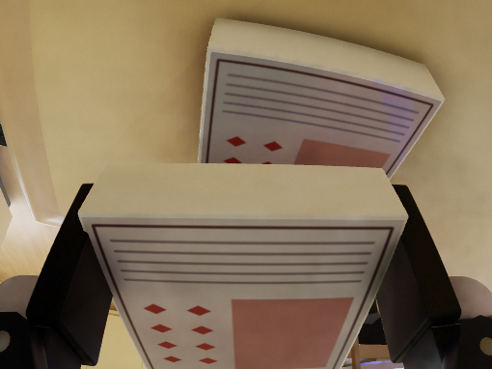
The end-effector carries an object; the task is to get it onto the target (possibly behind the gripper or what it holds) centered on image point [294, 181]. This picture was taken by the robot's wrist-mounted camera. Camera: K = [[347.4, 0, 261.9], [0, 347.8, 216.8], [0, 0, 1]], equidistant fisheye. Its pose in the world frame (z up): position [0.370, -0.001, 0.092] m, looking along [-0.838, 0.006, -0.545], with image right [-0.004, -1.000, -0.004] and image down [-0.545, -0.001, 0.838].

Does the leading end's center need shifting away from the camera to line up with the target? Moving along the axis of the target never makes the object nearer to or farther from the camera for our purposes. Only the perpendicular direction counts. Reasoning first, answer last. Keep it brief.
Leading end at [242, 290], target at [294, 181]
Gap along the axis ≈ 34.7 mm
Pushed straight on, it lands at [246, 198]
Its miss has a component of 16.3 px away from the camera
Scale that way ≈ 1.76 px/mm
Offset = 16.3 / 1.76 = 9.3 mm
So: No

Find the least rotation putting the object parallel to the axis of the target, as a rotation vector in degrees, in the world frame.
[-2, -17, 0]

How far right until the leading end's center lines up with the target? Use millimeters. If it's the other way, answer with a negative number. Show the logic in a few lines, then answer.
Leading end at [242, 290], target at [294, 181]
Gap along the axis ≈ 34.7 mm
Pushed straight on, it lands at [246, 198]
Its miss has a component of 48.9 px left
Scale that way ≈ 2.9 px/mm
Offset = 48.9 / 2.9 = 16.9 mm
So: 16.9

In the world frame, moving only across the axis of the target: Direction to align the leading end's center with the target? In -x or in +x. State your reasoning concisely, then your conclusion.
Move right ≈ 16.9 mm, along [0.02, -1.00, 0.00]
Move away from the camera ≈ -9.2 mm, along [-1.00, -0.02, 0.00]
x: 16.9 × 0.02 + -9.2 × -1.0 = 9.5 mm
So: +x

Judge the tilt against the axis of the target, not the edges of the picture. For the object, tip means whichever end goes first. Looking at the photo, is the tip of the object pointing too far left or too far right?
It's pointing too far left.

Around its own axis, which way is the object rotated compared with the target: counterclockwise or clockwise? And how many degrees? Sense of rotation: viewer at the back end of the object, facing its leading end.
Counterclockwise, 8°

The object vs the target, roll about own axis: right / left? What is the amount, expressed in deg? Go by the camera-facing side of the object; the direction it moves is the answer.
Left, 8°

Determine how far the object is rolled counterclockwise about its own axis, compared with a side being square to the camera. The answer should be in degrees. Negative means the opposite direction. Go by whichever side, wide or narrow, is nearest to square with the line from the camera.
0

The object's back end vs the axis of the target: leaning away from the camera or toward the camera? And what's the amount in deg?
Toward, 17°

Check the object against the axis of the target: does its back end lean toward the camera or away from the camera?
Toward

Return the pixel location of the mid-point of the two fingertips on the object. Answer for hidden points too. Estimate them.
[243, 196]

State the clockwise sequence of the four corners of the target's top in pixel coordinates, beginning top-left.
[205, 46], [447, 99], [337, 251], [193, 238]

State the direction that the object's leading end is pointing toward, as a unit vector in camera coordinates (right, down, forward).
[-0.03, -0.64, 0.77]

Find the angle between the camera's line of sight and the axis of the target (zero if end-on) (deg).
51°

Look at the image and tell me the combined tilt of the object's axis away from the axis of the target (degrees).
17°
